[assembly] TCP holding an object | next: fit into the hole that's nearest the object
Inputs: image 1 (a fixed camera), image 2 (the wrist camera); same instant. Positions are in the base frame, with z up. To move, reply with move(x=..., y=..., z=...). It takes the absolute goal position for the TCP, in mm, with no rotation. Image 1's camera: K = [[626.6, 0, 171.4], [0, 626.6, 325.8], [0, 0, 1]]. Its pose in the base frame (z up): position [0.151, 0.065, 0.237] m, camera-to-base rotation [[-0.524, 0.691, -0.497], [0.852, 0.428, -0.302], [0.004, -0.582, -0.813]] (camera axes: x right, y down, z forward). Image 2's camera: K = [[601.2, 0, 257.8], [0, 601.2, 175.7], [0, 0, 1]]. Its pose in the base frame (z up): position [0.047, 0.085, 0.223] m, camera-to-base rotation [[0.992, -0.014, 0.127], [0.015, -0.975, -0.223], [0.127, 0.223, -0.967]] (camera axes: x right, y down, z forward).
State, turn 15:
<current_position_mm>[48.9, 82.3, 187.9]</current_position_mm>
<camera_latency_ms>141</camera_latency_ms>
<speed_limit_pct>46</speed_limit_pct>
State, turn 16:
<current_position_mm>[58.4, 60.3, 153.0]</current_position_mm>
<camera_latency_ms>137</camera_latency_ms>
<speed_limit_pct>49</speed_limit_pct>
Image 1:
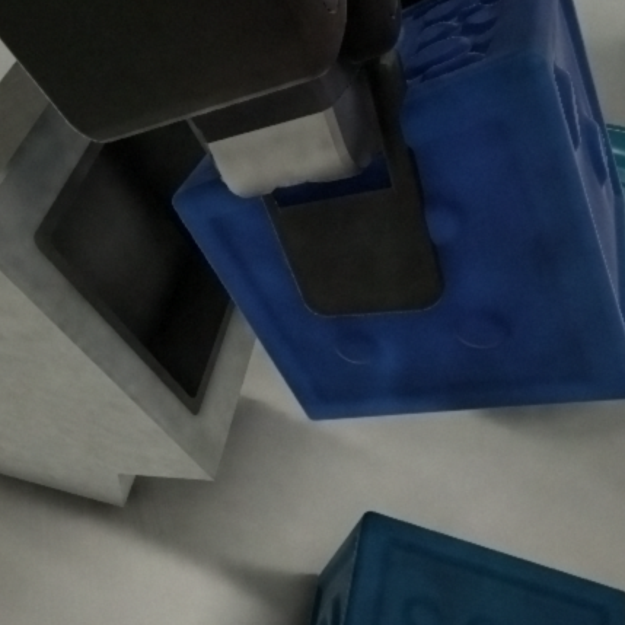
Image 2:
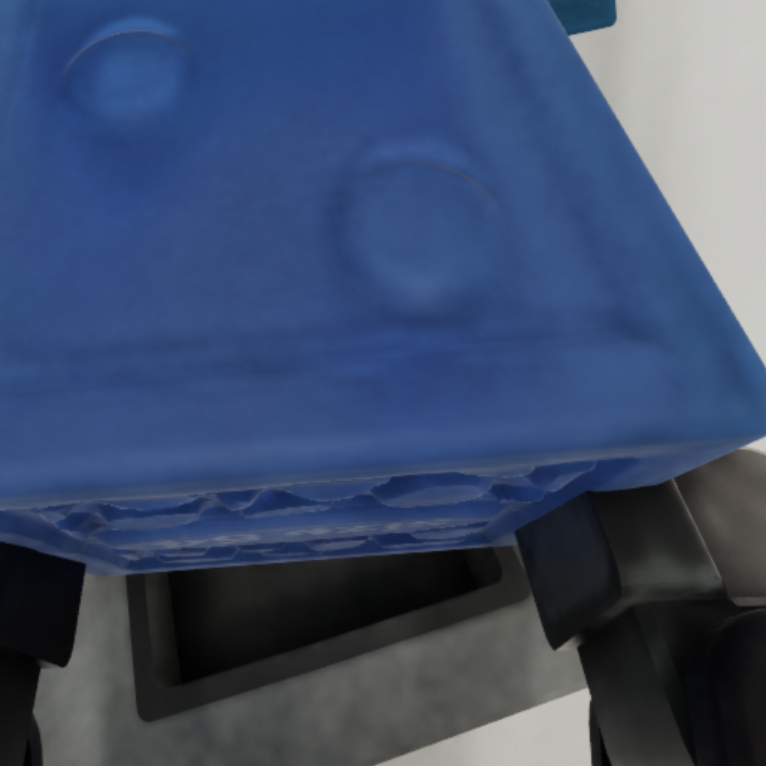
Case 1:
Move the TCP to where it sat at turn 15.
move(x=48.9, y=82.3, z=187.9)

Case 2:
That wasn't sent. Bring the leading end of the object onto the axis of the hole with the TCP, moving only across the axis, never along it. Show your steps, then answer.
Now at [58.4, 60.3, 153.0]
Move by [-2.7, -2.7, 3.3]
x: 58.4 - 2.7 = 55.7
y: 60.3 - 2.7 = 57.6
z: 153.0 + 3.3 = 156.3
So: move(x=55.7, y=57.6, z=156.3)
